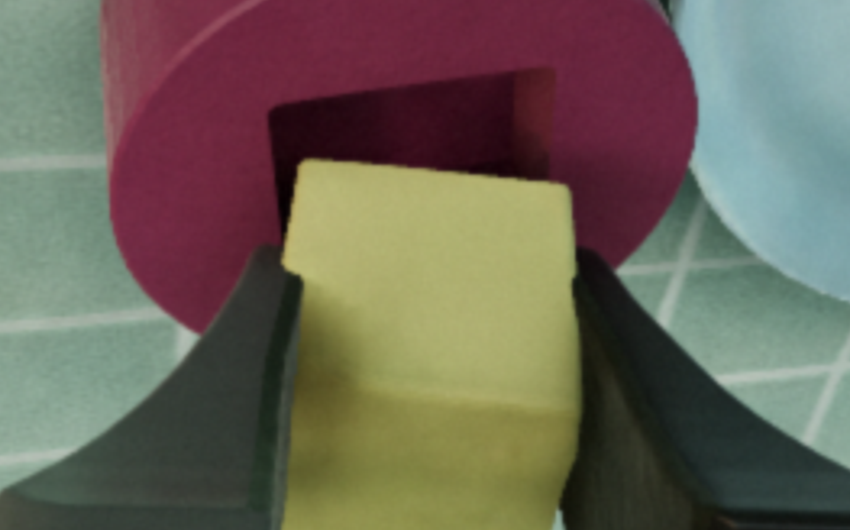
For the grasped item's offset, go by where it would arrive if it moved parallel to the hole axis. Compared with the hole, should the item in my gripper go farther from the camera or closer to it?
It should go closer to the camera.

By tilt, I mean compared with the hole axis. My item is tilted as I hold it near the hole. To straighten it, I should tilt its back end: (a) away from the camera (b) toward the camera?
a

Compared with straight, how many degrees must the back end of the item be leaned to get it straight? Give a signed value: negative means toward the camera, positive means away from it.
+4°

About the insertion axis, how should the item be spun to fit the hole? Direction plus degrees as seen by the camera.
CCW 5°

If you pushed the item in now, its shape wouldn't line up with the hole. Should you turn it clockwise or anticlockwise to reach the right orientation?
Turn it anticlockwise.

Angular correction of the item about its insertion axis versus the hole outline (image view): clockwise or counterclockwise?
counterclockwise

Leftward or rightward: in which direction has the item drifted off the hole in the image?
Leftward

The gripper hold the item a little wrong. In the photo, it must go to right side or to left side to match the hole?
Right side

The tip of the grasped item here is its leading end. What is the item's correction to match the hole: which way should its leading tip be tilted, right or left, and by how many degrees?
Left, 14 degrees
